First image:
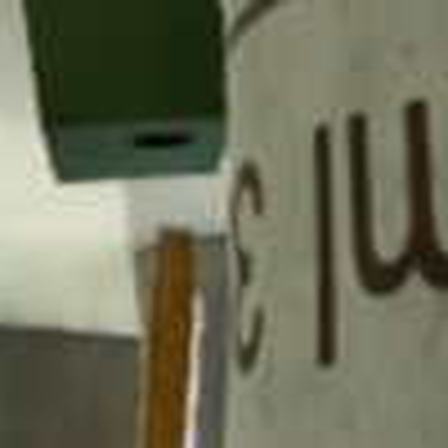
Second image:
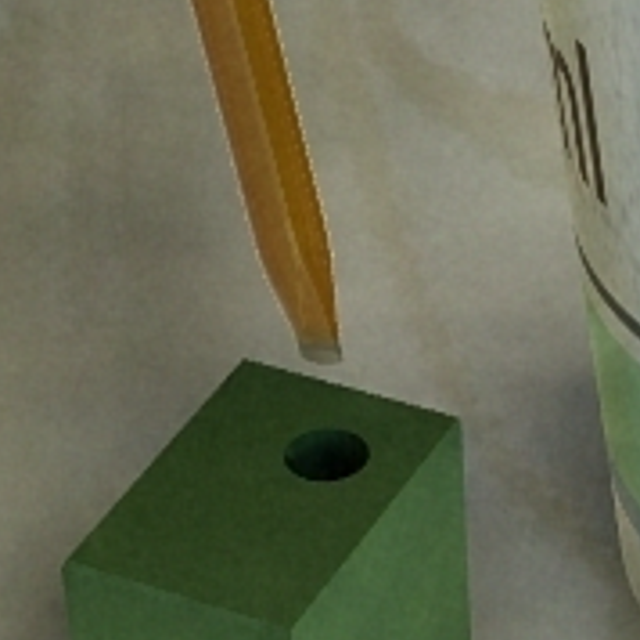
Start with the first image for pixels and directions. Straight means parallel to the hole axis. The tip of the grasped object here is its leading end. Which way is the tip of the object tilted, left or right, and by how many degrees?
Right, 9 degrees
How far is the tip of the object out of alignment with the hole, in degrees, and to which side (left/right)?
9 degrees, right
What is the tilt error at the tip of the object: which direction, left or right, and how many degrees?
Right, 9°
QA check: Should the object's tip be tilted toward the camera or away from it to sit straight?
The tip should be tilted 2° away from the camera.
